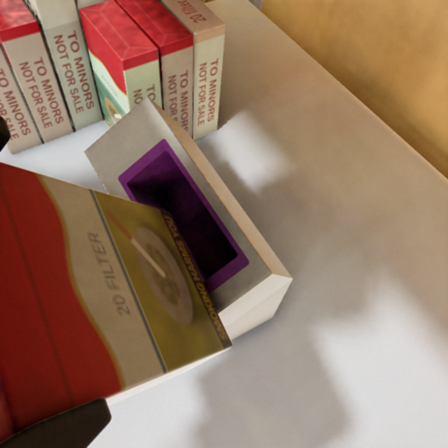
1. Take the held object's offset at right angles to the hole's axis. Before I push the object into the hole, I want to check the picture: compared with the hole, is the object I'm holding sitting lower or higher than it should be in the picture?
lower
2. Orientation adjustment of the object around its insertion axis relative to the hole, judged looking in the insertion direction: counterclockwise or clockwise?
counterclockwise
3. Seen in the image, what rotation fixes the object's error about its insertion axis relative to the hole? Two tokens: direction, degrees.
anticlockwise 7
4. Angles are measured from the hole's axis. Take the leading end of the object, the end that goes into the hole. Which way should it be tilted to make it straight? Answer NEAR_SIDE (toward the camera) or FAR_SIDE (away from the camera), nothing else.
FAR_SIDE
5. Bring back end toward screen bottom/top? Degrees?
Toward screen top, 3°
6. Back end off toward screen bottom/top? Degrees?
Toward screen bottom, 3°
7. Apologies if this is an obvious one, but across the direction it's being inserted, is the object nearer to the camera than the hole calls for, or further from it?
nearer
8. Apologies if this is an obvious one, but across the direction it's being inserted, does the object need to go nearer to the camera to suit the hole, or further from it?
further
